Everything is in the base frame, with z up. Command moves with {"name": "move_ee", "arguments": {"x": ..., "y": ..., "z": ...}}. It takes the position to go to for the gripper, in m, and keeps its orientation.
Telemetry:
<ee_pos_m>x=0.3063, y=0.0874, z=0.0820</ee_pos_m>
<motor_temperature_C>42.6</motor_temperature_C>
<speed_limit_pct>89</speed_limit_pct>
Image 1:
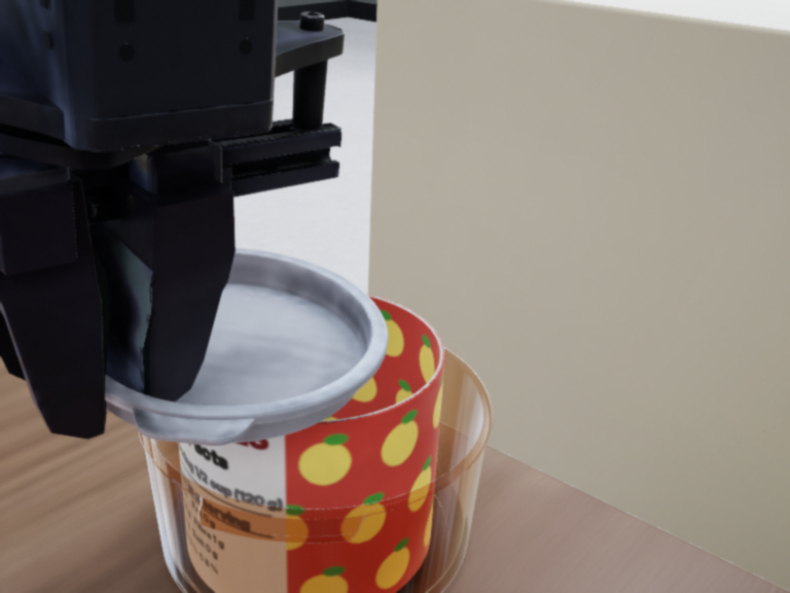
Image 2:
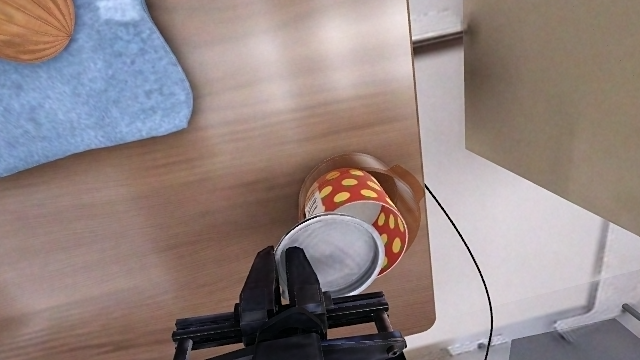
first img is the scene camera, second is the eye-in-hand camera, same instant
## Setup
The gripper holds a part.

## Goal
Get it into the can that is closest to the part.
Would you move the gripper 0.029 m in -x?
{"name": "move_ee", "arguments": {"x": 0.2773, "y": 0.0874, "z": 0.0820}}
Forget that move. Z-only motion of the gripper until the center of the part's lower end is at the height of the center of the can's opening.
{"name": "move_ee", "arguments": {"x": 0.3063, "y": 0.0874, "z": 0.0768}}
